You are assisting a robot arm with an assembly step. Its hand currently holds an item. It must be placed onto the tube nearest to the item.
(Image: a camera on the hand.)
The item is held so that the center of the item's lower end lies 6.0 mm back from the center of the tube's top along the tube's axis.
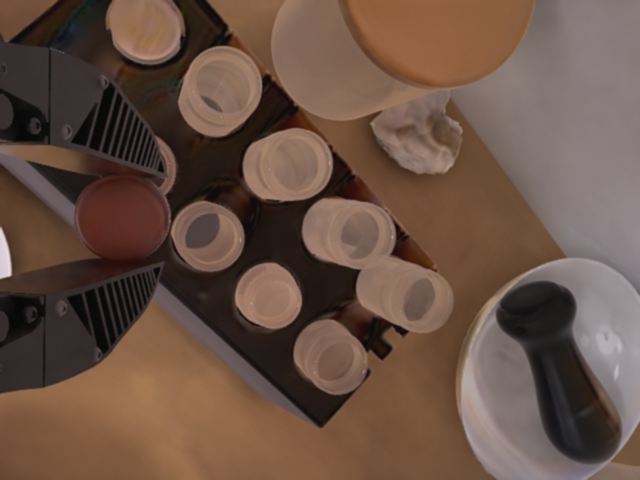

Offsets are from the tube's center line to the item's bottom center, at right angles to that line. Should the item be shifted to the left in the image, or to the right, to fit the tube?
It should be shifted to the right.

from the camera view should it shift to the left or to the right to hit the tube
to the right

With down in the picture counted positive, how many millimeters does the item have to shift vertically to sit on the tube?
-17.8 mm

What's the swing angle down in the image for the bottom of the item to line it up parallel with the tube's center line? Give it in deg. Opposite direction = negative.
-1

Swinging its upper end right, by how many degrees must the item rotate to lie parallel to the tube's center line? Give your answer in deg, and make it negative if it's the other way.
+1

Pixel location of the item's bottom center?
(125,216)

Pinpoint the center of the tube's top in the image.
(137,167)

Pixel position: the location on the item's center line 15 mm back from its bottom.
(122,218)

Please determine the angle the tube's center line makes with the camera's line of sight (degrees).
3°

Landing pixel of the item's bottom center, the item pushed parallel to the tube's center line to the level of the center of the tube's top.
(126,215)
